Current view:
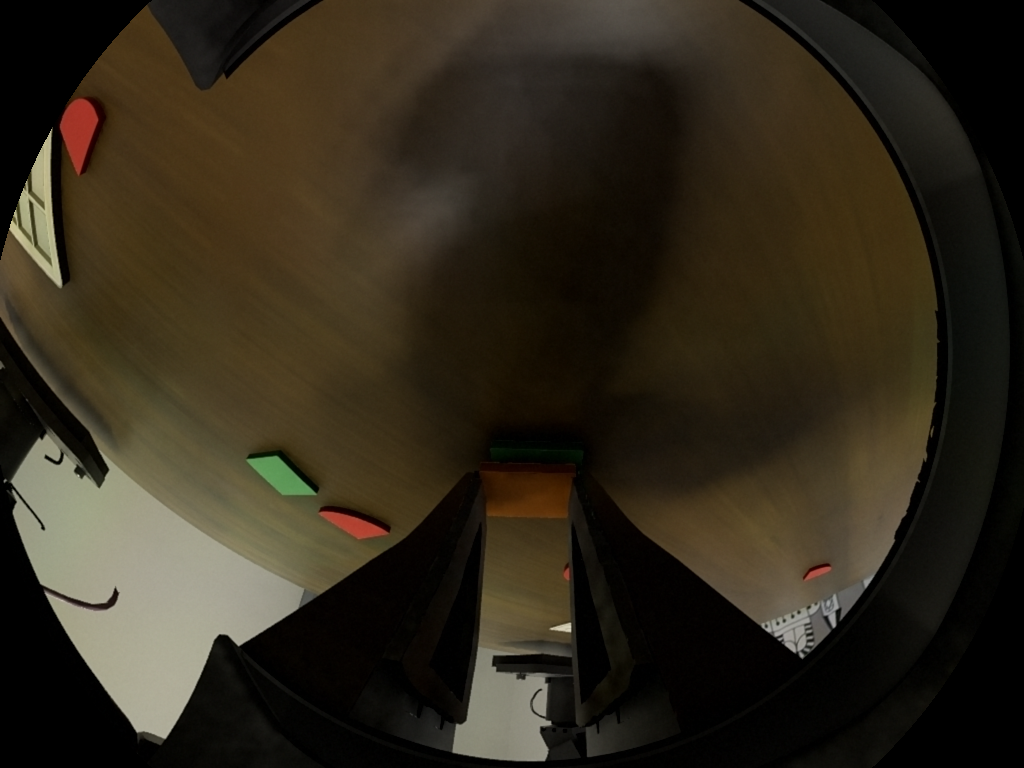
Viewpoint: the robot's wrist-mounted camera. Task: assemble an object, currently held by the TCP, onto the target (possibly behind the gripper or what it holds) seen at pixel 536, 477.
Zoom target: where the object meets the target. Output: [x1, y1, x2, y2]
[400, 390, 580, 570]
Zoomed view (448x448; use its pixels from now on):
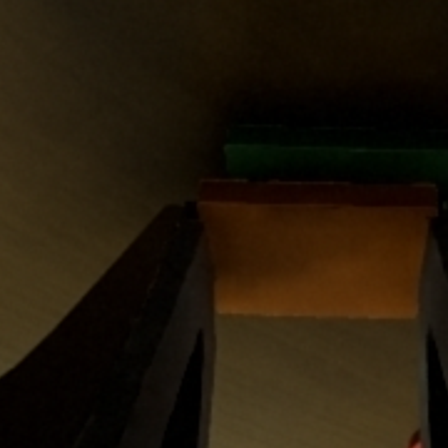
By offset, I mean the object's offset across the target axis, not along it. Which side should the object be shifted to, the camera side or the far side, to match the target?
The camera side, 1.0 mm.
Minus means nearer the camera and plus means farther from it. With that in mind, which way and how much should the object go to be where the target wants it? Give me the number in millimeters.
-1.0 mm
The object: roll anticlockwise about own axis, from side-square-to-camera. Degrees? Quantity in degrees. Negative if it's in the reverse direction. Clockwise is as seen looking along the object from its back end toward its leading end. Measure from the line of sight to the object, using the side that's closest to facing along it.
+1
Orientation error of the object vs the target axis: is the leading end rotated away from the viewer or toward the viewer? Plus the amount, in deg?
Toward, 1°
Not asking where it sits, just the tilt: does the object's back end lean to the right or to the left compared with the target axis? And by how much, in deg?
Right, 2°
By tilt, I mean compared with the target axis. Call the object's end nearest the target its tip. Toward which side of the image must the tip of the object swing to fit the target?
Right
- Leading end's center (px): (317, 243)
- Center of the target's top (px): (340, 216)
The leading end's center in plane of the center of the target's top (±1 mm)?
No
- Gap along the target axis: 3.2 mm
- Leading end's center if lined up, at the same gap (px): (338, 239)
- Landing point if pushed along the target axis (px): (319, 220)
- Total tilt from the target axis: 2°
